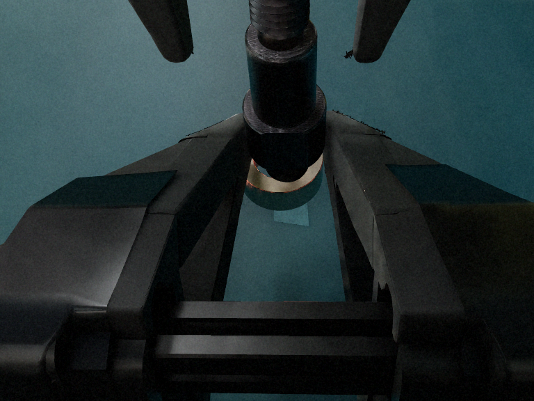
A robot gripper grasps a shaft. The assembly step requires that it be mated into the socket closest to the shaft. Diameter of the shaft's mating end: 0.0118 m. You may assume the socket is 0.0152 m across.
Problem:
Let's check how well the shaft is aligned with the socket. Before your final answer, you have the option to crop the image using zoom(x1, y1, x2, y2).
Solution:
zoom(200, 30, 430, 260)
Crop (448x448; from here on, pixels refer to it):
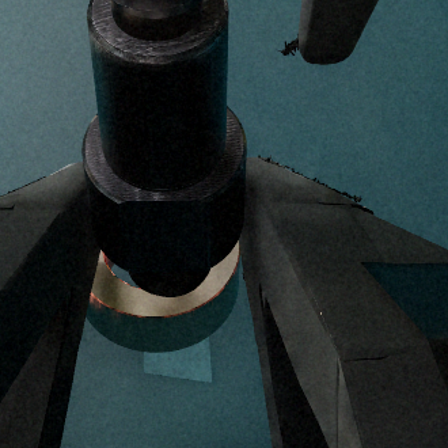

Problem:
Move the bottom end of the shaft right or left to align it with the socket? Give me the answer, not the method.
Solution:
Left

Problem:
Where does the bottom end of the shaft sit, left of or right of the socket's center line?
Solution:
Right
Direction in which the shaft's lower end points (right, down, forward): [0.05, 0.51, 0.86]
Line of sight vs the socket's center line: 35°
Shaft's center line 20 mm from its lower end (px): (164, 177)
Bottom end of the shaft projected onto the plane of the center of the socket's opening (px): (169, 287)
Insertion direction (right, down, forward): [0.05, 0.51, 0.86]
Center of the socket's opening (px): (155, 245)

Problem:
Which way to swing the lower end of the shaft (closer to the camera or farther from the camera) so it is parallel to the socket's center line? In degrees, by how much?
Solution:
0°

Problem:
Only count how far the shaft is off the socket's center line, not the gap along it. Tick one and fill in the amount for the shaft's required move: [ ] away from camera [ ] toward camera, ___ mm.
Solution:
Away from camera, 7.4 mm

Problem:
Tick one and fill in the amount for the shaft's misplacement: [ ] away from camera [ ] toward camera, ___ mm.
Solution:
Toward camera, 7.4 mm

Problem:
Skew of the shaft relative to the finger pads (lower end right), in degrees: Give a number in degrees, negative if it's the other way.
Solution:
0
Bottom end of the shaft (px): (168, 266)
